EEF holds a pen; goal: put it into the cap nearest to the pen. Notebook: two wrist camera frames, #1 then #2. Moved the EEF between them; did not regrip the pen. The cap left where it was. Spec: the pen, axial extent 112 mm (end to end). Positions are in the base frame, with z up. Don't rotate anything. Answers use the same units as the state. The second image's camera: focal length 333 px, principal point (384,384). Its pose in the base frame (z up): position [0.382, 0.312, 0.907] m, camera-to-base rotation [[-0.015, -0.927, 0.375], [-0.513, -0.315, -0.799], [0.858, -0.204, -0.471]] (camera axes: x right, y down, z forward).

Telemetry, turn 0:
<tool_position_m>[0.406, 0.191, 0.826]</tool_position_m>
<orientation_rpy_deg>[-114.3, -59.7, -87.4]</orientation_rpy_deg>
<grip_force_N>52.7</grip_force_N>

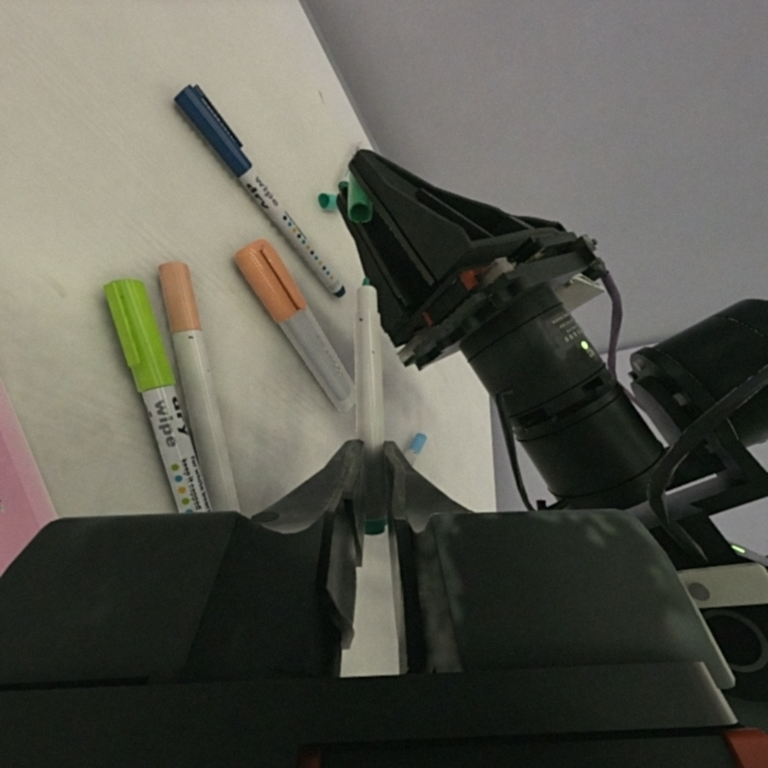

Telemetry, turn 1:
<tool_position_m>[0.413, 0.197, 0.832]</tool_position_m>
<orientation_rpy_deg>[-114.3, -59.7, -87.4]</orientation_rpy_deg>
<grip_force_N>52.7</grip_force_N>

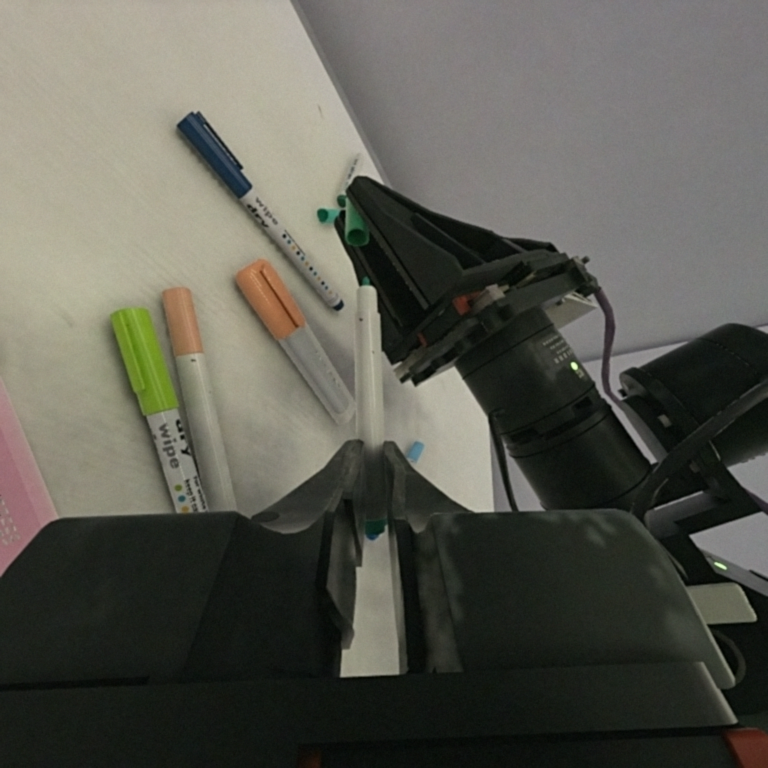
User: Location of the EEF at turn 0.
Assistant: [0.406, 0.191, 0.826]

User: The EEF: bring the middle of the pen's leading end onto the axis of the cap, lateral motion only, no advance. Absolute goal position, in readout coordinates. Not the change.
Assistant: [0.413, 0.198, 0.828]
